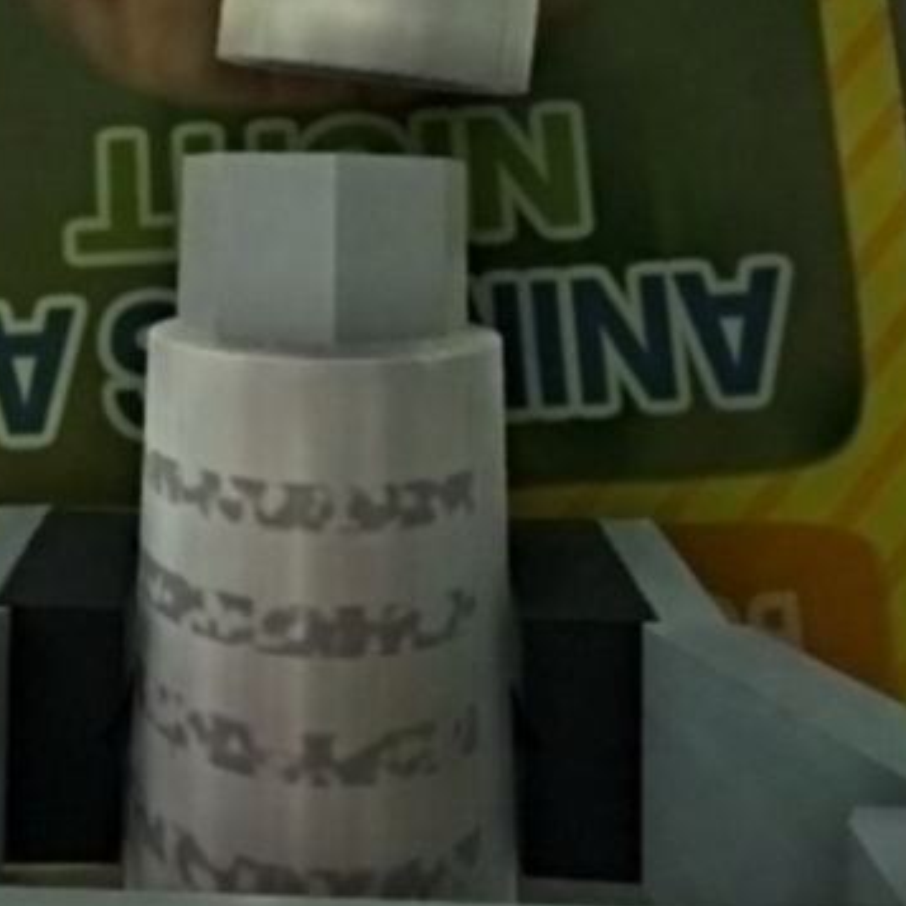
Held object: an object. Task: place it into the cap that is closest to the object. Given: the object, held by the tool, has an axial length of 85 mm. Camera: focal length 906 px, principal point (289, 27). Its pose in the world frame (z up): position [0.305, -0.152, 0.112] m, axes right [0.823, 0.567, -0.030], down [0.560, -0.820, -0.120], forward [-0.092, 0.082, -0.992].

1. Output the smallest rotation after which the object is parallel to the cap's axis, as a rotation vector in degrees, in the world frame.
[5, 3, -6]
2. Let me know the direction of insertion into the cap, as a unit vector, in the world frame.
[-0.46, 0.88, 0.03]
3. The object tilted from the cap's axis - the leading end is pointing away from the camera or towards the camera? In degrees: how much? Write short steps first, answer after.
If it were straight, the object would be seen about 93° from end-on
It's seen about 88° from end-on
Its rear end leans 93 - 88 = 5° towards the camera, so its leading end points away from the camera
So: away, 5°
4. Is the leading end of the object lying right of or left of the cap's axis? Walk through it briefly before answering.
Leading end at (324, 157), cap at (369, 77)
Gap along the axis ≈ 7.6 mm
Pushed straight in, it lands at (335, 69)
Its miss has a component of 35.0 px left
Scale that way ≈ 11.16 px/mm
Offset = 35.0 / 11.16 = 3.1 mm
So: left
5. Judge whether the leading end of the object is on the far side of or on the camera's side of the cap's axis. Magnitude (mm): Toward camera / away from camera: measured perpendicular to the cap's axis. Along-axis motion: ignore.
Hard to tell from this view: probably between 25.0 mm to the camera's side and 3.0 mm to the camera's side. A closer look or another angle would help.
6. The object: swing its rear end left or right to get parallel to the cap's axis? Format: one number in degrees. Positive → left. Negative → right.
+6
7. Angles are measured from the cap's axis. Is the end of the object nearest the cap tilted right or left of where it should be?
left
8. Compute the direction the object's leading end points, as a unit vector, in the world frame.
[-0.55, 0.83, -0.06]
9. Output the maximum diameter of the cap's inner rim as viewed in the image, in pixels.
272 px
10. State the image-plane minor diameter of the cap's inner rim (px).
12 px
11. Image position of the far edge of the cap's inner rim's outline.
(366, 81)
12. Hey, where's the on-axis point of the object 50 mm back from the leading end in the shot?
(318, 827)
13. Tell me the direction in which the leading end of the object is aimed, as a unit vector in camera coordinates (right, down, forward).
[0.02, -0.98, 0.18]
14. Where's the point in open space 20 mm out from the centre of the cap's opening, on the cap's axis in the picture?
(345, 293)
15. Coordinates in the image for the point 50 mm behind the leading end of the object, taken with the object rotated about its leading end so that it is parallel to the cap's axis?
(253, 779)
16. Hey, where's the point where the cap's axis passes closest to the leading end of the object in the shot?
(360, 158)
